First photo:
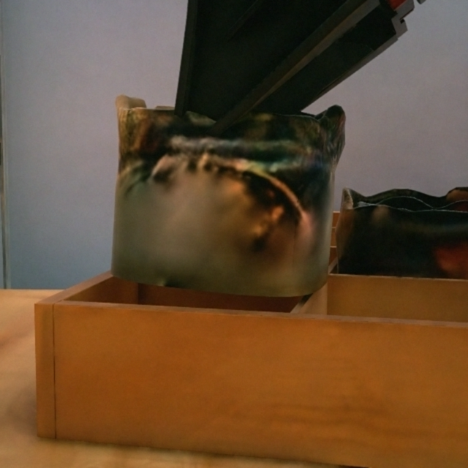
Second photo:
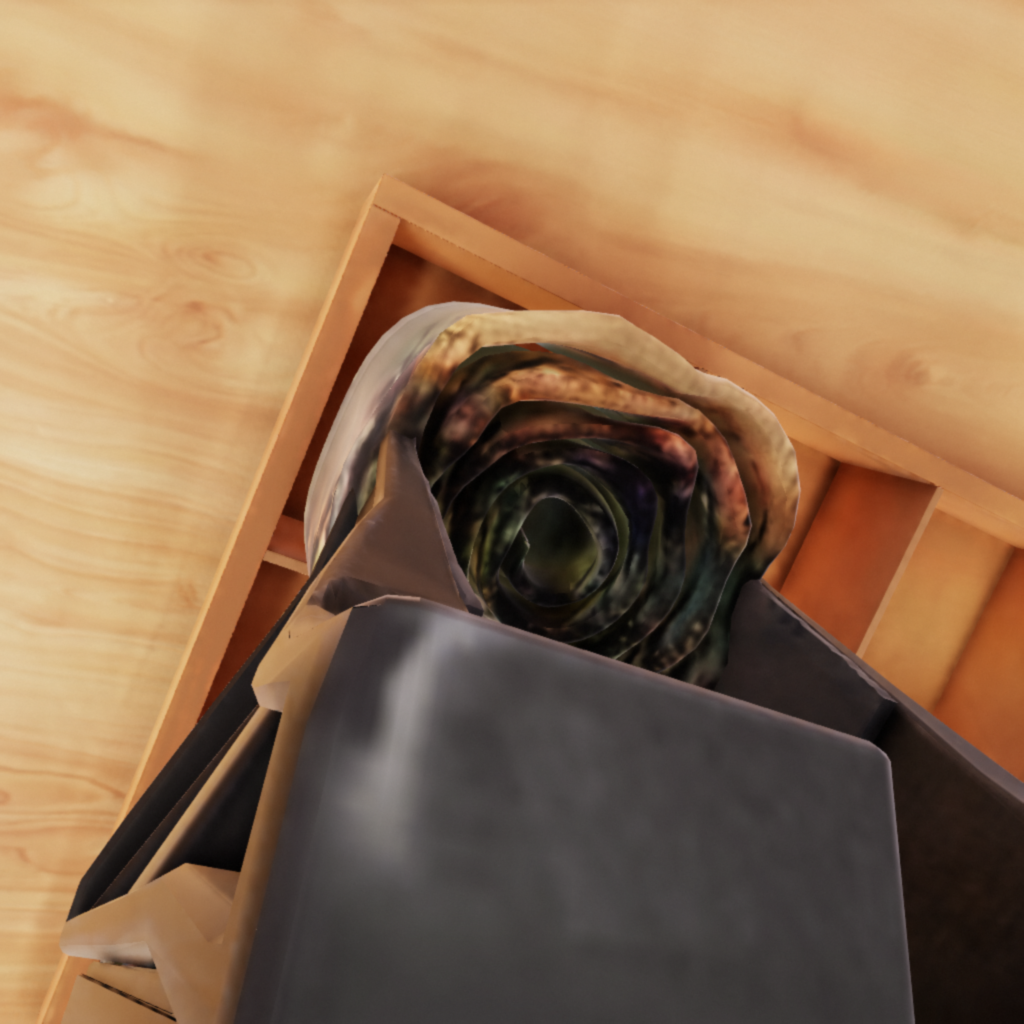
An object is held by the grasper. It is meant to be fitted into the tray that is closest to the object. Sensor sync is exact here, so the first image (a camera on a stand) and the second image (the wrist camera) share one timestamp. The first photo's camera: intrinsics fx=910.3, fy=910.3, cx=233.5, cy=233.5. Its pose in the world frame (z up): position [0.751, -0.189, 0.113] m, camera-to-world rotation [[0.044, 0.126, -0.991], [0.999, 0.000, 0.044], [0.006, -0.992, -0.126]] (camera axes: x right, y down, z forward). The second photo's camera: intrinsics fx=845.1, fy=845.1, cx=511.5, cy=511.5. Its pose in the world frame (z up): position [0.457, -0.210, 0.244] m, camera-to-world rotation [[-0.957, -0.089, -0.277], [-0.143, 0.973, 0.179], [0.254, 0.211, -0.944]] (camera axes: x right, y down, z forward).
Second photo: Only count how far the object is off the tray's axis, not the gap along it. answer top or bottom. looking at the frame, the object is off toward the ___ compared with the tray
bottom

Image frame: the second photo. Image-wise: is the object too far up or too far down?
Too far down

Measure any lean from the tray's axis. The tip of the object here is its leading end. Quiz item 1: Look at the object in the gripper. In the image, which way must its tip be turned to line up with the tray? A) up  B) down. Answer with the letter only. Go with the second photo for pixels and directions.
B

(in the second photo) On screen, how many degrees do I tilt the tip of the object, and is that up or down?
4°, down

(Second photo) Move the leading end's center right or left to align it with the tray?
right

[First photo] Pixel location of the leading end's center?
(222,276)

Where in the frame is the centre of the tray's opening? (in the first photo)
(202,287)

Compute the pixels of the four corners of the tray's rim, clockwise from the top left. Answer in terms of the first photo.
(60,302), (137,265), (322,274), (288,314)

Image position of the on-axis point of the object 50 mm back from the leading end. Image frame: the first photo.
(231,145)

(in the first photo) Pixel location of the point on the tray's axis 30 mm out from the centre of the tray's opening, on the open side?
(202,209)

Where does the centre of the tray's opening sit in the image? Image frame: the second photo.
(492,454)

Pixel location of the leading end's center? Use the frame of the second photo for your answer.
(489,489)

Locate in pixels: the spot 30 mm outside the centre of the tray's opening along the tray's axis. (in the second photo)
(525,475)

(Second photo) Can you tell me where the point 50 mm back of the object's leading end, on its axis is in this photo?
(552,556)

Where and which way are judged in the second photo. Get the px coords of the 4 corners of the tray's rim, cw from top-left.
(400,216), (700,366), (570,656), (264,550)

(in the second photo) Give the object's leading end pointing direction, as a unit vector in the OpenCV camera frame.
[-0.26, -0.27, 0.93]

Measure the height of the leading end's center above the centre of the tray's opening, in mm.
4.3 mm

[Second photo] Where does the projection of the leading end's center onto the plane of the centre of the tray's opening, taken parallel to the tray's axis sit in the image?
(485,485)

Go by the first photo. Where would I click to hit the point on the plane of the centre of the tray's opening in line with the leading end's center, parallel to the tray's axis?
(222,287)

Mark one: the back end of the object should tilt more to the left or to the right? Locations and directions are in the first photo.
left

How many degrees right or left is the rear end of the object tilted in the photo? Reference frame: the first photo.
3° right.
